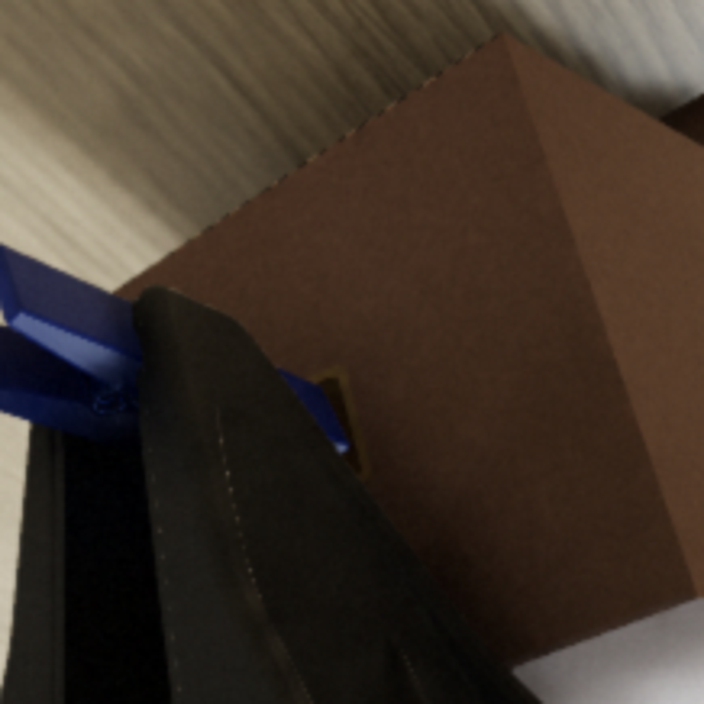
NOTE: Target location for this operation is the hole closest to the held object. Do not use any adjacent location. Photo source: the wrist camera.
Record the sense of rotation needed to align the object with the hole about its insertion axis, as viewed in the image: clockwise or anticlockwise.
clockwise
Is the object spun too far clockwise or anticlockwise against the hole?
anticlockwise
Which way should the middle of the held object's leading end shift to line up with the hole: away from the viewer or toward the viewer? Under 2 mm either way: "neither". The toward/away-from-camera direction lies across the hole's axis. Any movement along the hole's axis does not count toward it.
Away
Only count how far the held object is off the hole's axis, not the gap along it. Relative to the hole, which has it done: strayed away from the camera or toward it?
toward
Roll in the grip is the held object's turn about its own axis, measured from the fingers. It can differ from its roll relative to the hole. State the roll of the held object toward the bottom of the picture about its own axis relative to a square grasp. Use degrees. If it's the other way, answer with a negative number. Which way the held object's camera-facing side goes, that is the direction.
-18.2
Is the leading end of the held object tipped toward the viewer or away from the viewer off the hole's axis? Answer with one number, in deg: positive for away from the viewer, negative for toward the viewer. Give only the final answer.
+1.5
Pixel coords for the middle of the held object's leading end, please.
(305, 443)
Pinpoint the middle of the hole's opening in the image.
(301, 450)
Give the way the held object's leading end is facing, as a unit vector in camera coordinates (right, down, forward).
[0.66, 0.30, 0.69]
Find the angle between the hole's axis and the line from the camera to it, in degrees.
41.5 degrees
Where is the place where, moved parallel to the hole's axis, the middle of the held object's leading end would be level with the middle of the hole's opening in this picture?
(349, 453)
